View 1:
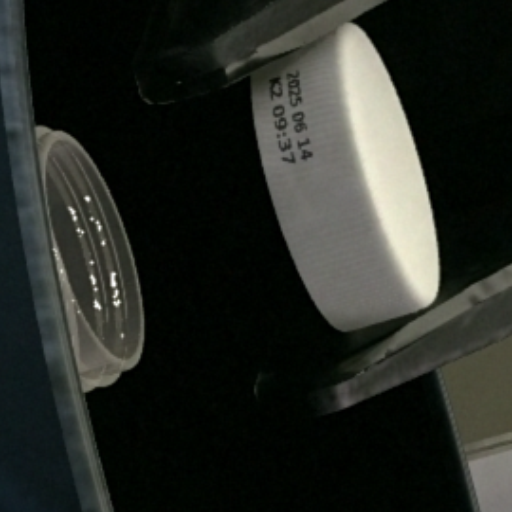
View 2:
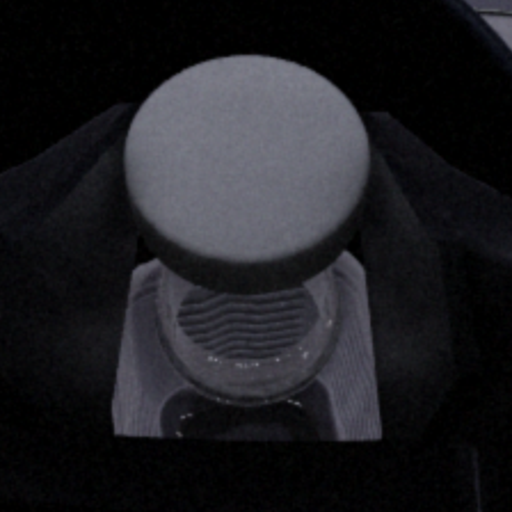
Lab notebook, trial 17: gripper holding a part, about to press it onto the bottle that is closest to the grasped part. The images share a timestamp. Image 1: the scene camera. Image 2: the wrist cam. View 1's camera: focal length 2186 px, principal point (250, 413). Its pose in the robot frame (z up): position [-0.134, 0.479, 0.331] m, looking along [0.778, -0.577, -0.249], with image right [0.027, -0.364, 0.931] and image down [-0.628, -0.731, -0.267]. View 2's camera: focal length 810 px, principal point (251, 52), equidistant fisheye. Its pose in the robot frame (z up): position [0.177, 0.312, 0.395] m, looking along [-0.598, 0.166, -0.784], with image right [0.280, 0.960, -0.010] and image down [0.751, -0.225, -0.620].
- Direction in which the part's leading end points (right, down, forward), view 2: [0.01, 0.64, 0.76]
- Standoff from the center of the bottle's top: 32.1 mm
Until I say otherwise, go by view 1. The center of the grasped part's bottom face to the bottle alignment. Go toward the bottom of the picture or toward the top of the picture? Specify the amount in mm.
Up, 0.7 mm
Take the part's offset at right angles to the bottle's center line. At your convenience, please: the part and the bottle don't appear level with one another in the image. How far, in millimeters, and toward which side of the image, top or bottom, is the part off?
Toward the bottom, 0.7 mm
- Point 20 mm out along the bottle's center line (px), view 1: (228, 207)
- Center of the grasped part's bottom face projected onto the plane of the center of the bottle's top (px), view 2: (249, 263)
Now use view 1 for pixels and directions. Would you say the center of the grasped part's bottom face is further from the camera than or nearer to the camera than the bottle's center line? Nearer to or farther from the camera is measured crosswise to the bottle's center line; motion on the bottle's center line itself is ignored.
Nearer
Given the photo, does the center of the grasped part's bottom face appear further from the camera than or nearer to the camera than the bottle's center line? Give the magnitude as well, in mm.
Nearer, 4.9 mm
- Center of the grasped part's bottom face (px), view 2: (247, 188)
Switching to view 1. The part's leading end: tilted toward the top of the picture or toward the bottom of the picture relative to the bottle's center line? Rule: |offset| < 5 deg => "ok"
ok
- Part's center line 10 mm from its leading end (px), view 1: (375, 168)
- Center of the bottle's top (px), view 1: (95, 249)
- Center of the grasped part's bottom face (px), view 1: (305, 189)
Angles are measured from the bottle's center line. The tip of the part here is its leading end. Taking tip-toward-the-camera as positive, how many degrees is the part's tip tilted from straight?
-2 degrees
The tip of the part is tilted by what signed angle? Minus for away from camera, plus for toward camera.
-2°
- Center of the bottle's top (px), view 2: (246, 285)
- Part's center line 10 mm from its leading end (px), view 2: (246, 156)
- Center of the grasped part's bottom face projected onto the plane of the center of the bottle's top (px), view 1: (87, 257)
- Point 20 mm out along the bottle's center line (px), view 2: (245, 244)
